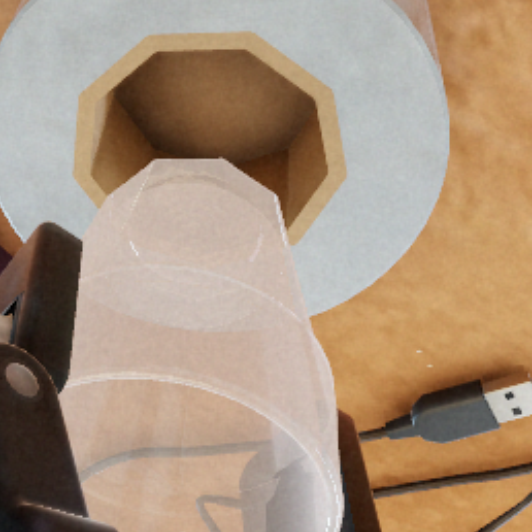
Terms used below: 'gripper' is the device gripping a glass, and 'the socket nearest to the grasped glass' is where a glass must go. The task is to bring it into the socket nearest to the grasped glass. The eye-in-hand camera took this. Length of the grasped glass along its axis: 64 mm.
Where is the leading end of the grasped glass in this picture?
(194, 230)

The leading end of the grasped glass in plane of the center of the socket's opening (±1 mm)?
No

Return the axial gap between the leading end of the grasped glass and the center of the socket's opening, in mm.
23.3

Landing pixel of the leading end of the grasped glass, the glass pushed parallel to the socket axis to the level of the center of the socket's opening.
(204, 163)

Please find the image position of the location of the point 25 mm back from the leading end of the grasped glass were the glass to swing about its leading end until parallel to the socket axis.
(180, 317)

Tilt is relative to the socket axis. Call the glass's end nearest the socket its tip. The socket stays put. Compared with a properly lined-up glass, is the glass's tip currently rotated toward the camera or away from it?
The tip is rotated 2° toward the camera.

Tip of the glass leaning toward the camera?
Yes

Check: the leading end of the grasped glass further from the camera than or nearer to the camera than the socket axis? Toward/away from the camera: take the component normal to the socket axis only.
Further
